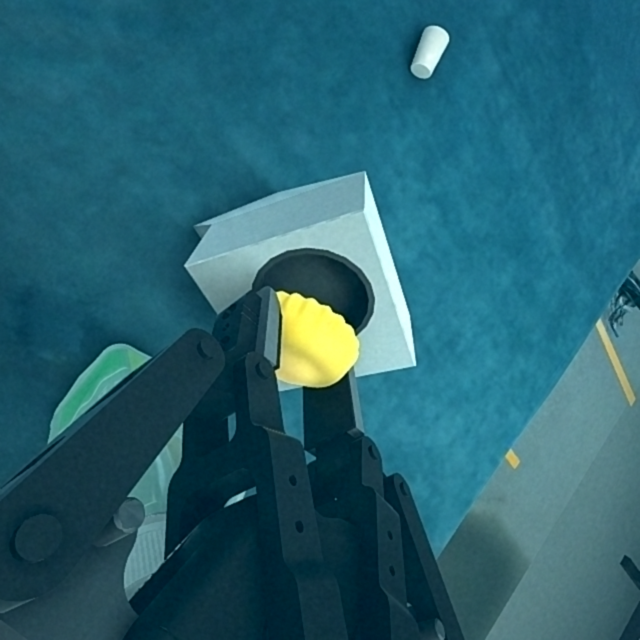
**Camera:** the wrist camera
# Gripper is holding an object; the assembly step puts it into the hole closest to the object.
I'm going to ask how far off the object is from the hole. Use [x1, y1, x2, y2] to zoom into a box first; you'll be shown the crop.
[200, 200, 390, 390]
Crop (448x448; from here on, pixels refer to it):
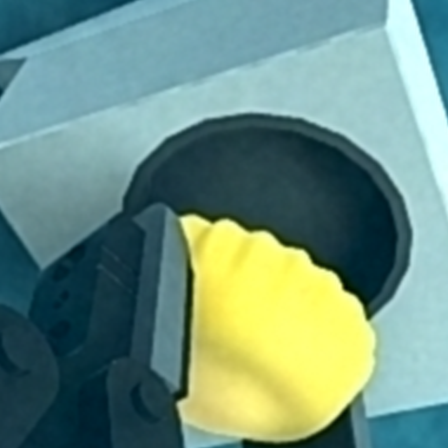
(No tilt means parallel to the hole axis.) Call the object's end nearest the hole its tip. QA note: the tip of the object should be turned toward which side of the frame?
Left
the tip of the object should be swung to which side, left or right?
left
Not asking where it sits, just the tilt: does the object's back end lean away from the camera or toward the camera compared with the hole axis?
away
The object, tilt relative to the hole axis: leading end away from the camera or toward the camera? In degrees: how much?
toward, 20 degrees
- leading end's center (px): (249, 295)
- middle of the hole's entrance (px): (265, 242)
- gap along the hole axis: 15.0 mm
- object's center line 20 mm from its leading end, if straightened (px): (233, 381)
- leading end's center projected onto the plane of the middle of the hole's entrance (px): (259, 241)
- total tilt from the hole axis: 24 degrees
